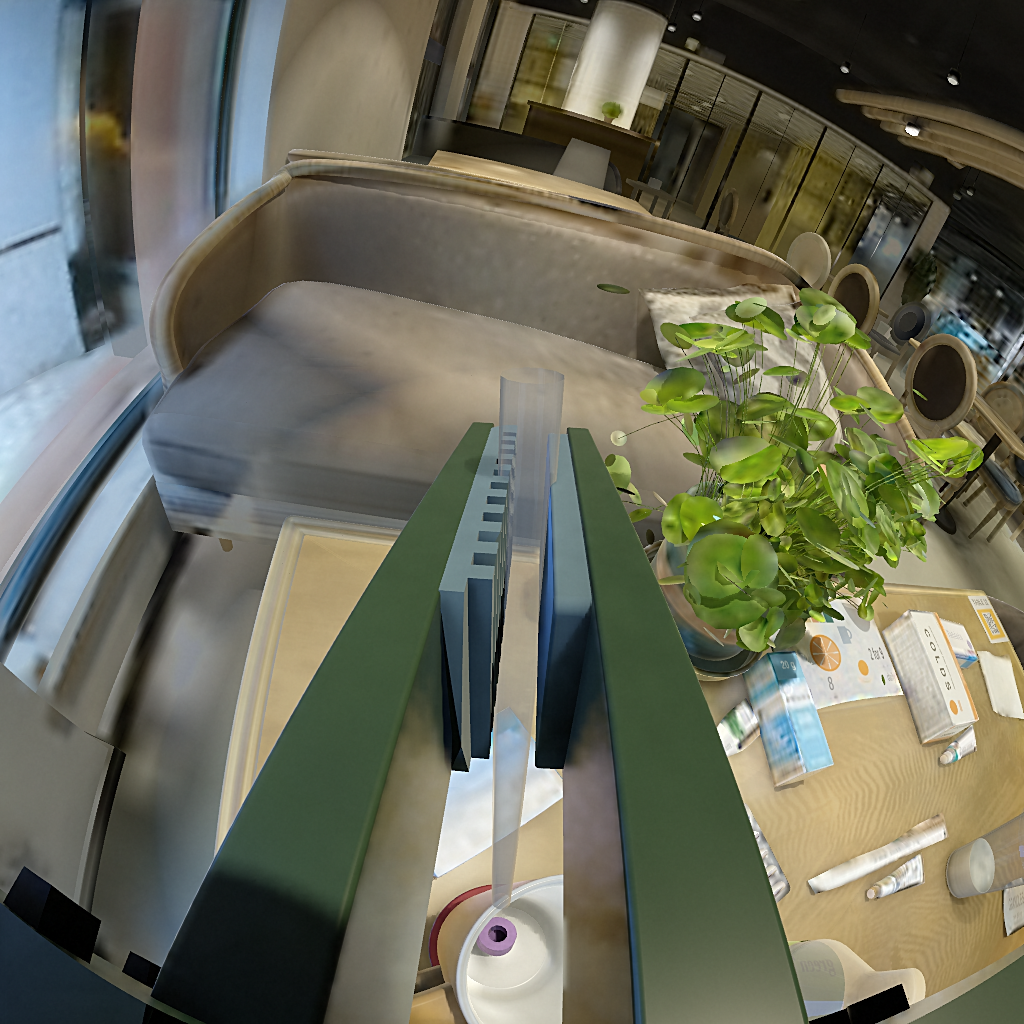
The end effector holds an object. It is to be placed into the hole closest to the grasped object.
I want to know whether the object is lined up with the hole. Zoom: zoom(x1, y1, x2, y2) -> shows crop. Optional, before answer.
zoom(430, 860, 540, 970)
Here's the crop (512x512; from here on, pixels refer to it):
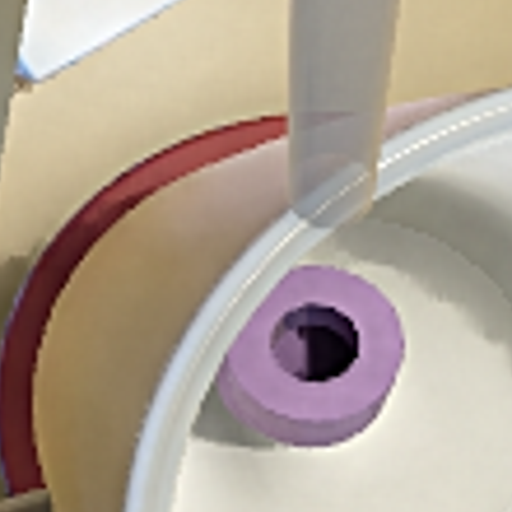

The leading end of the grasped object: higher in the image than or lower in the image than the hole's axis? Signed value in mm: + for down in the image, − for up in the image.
-3.7

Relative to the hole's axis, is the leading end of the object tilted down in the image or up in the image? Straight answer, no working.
down

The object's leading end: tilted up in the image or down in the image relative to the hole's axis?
down
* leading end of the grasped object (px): (330, 191)
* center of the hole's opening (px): (315, 343)
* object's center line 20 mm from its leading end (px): (335, 128)
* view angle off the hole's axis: 7.5°
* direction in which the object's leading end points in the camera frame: [-0.03, 0.86, 0.51]

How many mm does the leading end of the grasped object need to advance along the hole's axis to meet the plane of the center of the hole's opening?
Hard to tell when looking along the axis: about 64 to 93 mm. A look from the side would help.
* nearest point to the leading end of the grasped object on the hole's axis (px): (328, 231)
